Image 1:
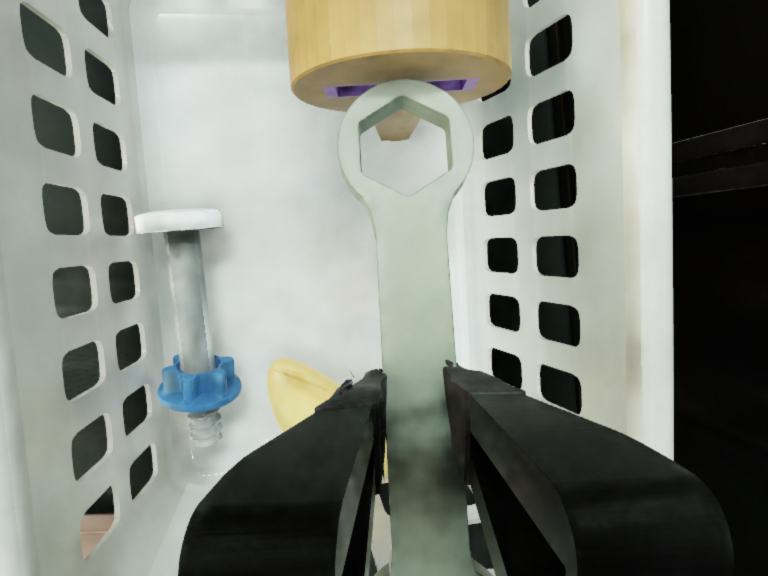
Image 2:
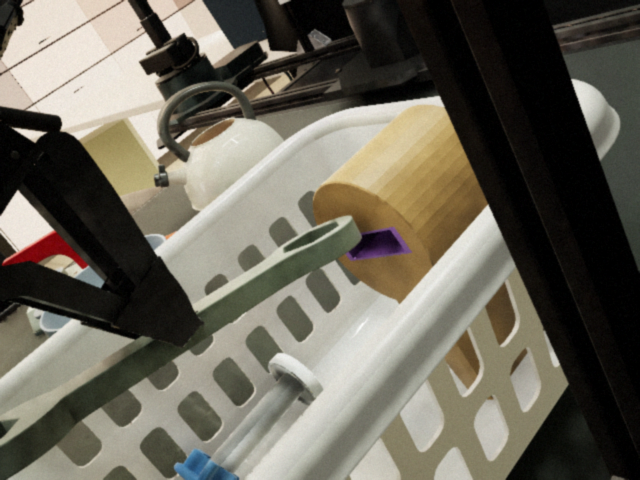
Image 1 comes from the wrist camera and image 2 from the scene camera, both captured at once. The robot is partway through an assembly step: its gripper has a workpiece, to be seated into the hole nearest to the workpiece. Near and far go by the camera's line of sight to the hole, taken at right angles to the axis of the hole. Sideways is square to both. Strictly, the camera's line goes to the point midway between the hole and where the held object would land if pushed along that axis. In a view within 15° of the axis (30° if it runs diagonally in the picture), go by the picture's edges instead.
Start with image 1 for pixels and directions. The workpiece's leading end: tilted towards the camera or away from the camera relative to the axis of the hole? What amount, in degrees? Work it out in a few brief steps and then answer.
If it were straight, the workpiece would be seen about 75° from end-on
It's seen about 64° from end-on
Its back end leans 75 - 64 = 11° towards the camera, so its leading end points away from the camera
Answer: 11° away
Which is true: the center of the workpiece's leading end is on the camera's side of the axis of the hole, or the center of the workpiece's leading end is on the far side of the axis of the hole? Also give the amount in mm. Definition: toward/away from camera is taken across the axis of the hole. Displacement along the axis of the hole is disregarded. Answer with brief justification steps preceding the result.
Image 1: leading end at (401, 86), hole at (400, 88)
Image 2: leading end at (349, 225), hole at (370, 245)
Let g be the gap along the axis, d the offset away from image 1's camera, and s the offset to the right in image 1
s ≈ 0.3 mm
In image 1 it looks -0.5 mm out along the axis: 0.97 g + 0.25 d = -0.5
In image 2 it looks -12.0 mm across the axis (right is positive): 0.96 d + 0.3 s = -12.0
Solving: g = 2.7 mm, d = -12.6 mm
Answer: 12.6 mm to the camera's side
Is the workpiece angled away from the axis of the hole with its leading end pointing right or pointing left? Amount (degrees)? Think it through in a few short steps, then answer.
Leading end at (401, 86)
50 mm back along its center line: (411, 264)
If it were straight, that would be at (410, 265)
The difference has a component of 0.9 px right
At about 3.59 px/mm, that's 0.9 / 3.59 = 0.3 mm
Its back end leans asin(0.3 / 50) = 0° that way
Answer: 0°
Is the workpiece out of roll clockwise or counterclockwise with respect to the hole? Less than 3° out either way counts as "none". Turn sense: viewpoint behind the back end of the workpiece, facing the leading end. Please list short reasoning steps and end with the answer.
Across its leading end, its midline runs from (375, 87) to (427, 85)
Matched to the hole, that would run from (375, 88) to (427, 85)
So it's rolled about 1° clockwise
Answer: none
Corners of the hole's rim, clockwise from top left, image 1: (335, 86), (467, 79), (461, 89), (338, 96)
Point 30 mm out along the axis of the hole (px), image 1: (405, 188)
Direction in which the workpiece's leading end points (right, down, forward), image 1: [-0.05, -0.99, 0.09]
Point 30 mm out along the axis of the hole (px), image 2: (324, 291)
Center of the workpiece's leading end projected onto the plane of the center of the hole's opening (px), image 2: (353, 221)
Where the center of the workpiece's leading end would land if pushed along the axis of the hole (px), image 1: (400, 76)
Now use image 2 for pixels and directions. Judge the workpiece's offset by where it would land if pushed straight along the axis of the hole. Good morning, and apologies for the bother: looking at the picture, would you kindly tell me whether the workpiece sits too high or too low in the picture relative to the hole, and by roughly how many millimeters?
Too high, by 12.1 mm
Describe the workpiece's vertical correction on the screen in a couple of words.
Move it down
